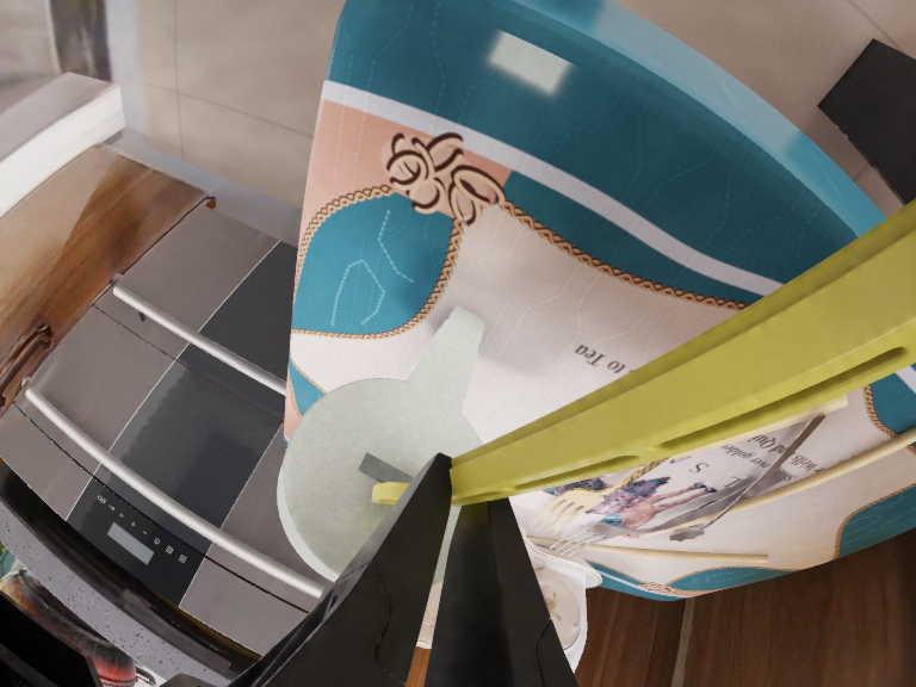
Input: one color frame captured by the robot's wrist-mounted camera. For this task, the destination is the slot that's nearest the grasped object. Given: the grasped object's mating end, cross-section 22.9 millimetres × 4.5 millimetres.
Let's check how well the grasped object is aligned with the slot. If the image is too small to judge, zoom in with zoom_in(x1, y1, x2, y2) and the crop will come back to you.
zoom_in(300, 330, 590, 620)
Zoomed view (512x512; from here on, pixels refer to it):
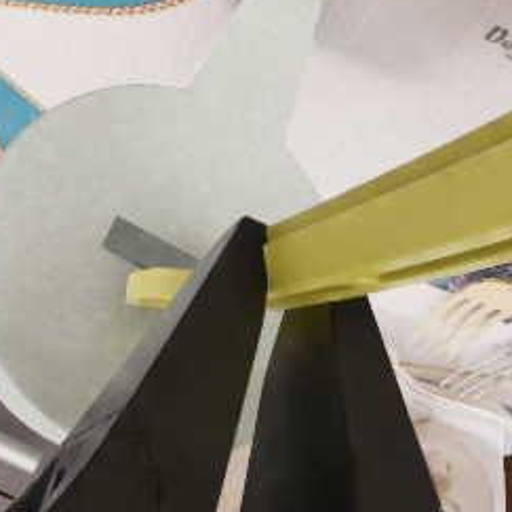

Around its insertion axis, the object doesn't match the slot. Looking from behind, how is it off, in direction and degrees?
Counter-clockwise by 18°

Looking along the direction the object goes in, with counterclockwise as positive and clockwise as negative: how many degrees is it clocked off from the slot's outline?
18°

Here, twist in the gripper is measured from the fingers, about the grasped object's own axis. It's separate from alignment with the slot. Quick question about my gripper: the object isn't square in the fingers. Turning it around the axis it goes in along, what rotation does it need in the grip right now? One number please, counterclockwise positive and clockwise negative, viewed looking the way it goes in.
-14°

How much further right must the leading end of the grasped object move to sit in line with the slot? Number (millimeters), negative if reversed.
-2

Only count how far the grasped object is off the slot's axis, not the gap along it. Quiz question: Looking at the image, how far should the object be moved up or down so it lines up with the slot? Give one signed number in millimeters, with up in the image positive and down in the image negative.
+7 mm

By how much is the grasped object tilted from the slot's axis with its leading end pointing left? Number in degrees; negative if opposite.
-2

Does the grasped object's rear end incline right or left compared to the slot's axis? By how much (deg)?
2 degrees left

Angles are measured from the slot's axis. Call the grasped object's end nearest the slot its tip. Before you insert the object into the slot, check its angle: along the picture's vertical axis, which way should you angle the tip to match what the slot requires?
Down

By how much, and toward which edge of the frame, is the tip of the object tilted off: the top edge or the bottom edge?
6° toward the top edge

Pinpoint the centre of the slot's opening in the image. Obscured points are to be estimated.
(169, 263)

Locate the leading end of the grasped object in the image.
(181, 300)

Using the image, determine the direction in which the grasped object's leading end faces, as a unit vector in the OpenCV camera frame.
[-0.38, 0.39, 0.84]

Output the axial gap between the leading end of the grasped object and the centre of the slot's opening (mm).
2

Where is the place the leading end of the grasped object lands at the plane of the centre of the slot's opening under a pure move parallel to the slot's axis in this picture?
(177, 302)
